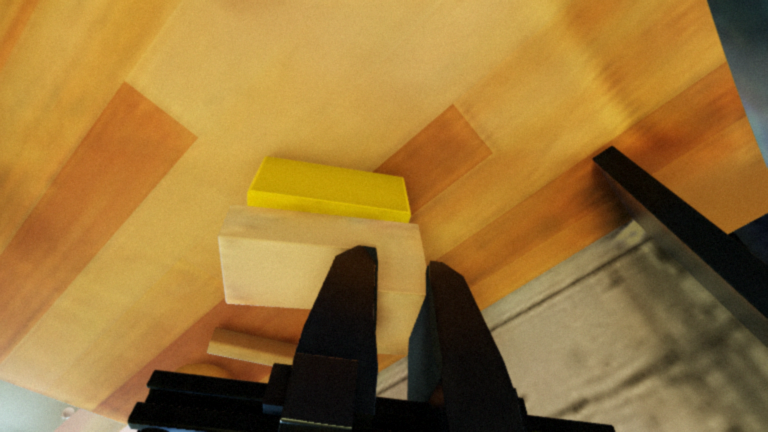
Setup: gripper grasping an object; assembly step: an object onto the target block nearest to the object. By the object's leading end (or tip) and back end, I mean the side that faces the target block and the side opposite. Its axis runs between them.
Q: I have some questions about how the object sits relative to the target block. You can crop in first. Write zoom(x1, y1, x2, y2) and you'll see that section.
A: zoom(170, 40, 480, 350)
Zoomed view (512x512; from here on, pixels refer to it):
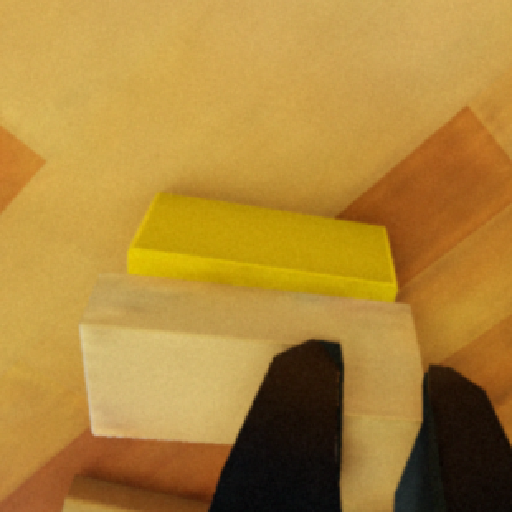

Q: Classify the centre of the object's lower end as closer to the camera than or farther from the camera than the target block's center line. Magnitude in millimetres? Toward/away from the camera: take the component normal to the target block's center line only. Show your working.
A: Leading end at (255, 342), target block at (260, 320)
Gap along the axis ≈ 18.4 mm
Pushed straight on, it lands at (261, 291)
Its miss has a component of 29.5 px closer to the camera
Scale that way ≈ 3.56 px/mm
Offset = 29.5 / 3.56 = 8.3 mm
=> 8.3 mm closer

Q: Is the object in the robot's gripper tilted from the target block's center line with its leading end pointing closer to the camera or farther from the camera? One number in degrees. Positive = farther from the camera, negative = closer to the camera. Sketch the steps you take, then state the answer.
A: If it were straight, the object would be seen about 39° from end-on
It's seen about 44° from end-on
Its back end leans 44 - 39 = 5° farther from the camera, so its leading end points closer to the camera
=> -5

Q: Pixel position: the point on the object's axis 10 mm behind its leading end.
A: (251, 379)

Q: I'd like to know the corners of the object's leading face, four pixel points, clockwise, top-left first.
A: (100, 269), (411, 302), (380, 401), (110, 379)

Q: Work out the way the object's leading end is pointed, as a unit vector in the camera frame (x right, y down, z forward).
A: [-0.05, -0.63, 0.78]

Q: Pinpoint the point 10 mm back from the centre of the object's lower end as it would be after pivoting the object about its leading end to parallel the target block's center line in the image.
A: (251, 376)
